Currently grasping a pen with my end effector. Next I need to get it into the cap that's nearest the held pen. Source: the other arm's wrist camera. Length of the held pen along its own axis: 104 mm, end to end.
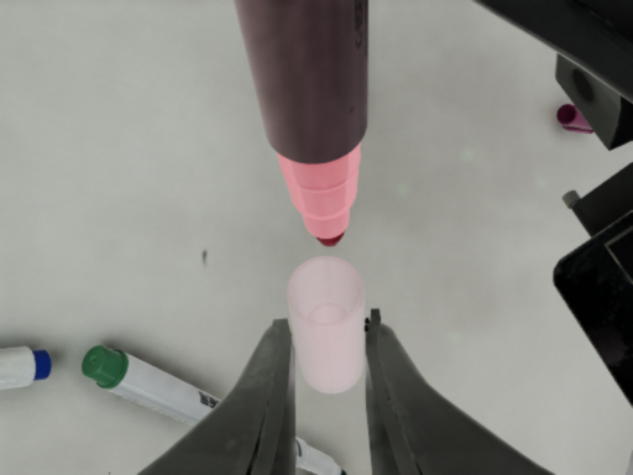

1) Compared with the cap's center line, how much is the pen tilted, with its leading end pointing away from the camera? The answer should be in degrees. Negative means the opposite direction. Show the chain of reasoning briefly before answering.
If it were straight, the pen would be seen about 26° from end-on
It's seen about 29° from end-on
Its tail end leans 29 - 26 = 3° further from the camera, so its leading end points nearer to the camera
Answer: -3

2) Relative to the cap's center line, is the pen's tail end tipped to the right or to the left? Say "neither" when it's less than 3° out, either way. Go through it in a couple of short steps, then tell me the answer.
Leading end at (331, 241)
30 mm back along its center line: (315, 100)
If it were straight, that would be at (323, 112)
The difference has a component of 6.3 px to the left
At about 9.75 px/mm, that's 6.3 / 9.75 = 0.6 mm
Its tail end leans asin(0.6 / 30) = 1° that way, so its leading end points to the right
Answer: neither

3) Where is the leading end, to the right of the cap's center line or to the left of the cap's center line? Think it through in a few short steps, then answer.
Leading end at (331, 241), cap at (325, 290)
Gap along the axis ≈ 16.5 mm
Pushed straight in, it lands at (334, 287)
Its miss has a component of 9.0 px to the right
Scale that way ≈ 6.2 px/mm
Offset = 9.0 / 6.2 = 1.5 mm
Answer: right
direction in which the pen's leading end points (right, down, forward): [0.07, 0.49, 0.87]
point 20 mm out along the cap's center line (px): (320, 235)
